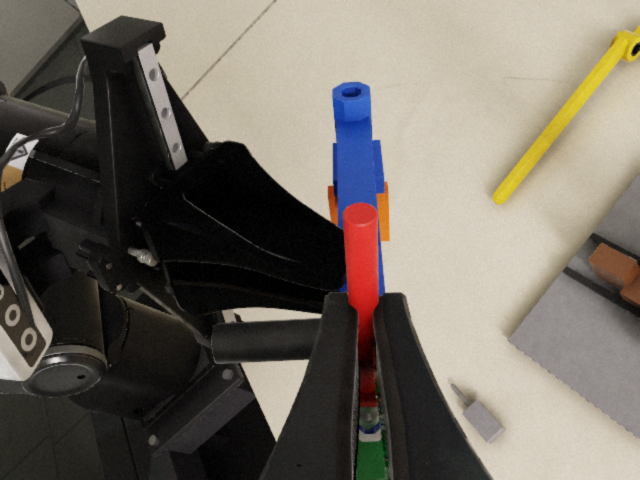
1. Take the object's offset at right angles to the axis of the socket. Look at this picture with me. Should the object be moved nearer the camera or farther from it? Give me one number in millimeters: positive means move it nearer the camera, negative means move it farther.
-1.8 mm

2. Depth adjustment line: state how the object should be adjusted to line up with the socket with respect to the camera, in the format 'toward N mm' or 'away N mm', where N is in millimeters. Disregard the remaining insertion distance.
away 1.8 mm
